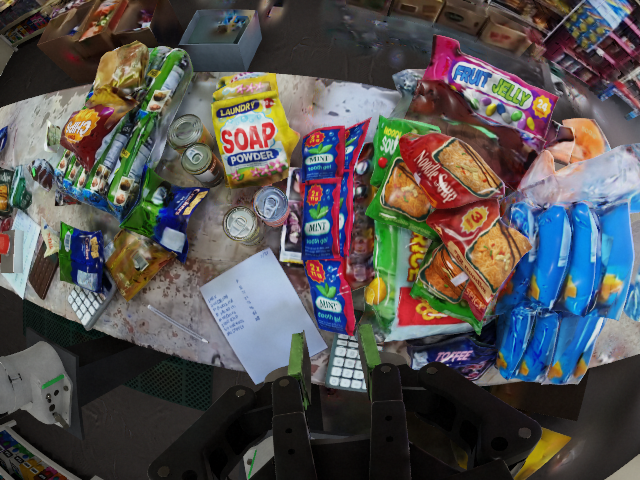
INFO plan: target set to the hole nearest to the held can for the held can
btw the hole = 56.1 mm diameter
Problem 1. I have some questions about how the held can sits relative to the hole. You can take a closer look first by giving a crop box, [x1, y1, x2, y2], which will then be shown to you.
[0, 200, 100, 300]
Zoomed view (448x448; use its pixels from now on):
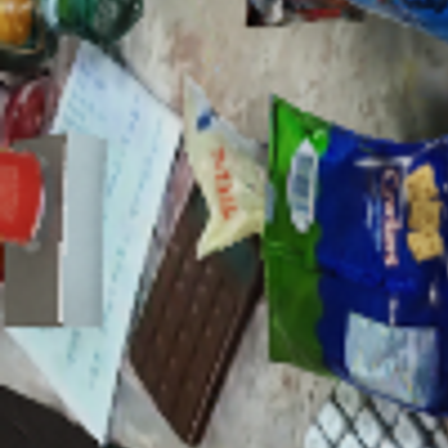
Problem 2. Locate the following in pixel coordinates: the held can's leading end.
(26, 198)
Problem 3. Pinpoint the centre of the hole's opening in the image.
(34, 203)
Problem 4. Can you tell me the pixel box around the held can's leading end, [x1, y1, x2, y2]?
[8, 151, 45, 245]
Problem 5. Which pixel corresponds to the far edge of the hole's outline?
(15, 200)
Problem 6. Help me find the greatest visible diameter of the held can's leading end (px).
94
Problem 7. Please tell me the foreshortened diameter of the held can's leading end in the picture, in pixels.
36
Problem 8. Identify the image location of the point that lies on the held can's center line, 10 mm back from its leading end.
(14, 196)
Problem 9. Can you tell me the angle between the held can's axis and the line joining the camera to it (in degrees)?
62
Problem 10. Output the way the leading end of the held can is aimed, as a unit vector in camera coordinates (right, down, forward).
[-0.01, 0.10, 0.99]
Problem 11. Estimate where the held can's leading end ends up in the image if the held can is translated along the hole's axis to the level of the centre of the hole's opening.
(33, 199)
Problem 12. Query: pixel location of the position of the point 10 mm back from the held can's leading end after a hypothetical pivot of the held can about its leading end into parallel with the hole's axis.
(14, 196)
